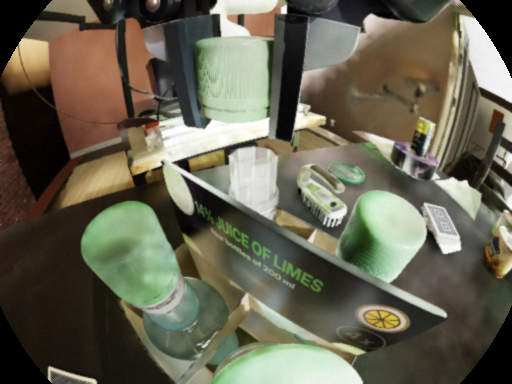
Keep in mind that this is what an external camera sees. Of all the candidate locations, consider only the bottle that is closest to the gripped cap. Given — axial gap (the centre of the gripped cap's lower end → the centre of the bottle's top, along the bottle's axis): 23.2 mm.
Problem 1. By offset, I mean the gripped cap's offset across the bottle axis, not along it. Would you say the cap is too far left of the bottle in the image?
Yes
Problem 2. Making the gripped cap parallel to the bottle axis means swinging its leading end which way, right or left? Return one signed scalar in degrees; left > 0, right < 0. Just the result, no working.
-1
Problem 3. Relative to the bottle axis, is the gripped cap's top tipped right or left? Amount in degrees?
Right, 1°
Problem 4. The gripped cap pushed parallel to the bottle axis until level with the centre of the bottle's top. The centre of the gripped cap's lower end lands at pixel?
(241, 166)
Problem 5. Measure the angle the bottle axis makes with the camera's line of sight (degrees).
64°
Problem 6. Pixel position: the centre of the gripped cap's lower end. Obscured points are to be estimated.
(239, 106)
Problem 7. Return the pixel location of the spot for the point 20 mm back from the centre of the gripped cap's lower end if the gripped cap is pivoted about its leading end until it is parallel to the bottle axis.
(238, 46)
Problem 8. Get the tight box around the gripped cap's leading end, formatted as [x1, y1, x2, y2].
[201, 93, 277, 123]
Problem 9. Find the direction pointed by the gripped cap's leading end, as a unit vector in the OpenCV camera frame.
[-0.03, 0.66, 0.75]
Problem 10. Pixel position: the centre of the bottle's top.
(253, 155)
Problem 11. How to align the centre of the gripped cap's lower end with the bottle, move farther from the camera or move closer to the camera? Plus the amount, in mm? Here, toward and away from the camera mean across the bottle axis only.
Farther, 9.5 mm
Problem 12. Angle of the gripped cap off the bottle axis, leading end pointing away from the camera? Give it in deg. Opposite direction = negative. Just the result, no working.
13
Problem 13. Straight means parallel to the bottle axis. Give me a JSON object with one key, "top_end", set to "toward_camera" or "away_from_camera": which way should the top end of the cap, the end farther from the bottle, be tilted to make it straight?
{"top_end": "away_from_camera"}
